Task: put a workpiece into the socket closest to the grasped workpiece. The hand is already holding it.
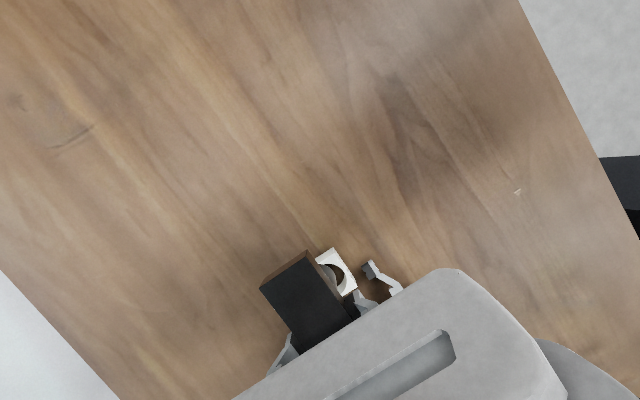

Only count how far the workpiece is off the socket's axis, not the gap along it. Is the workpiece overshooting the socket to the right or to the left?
left
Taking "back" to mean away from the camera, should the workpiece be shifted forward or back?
back
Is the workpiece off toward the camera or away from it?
toward
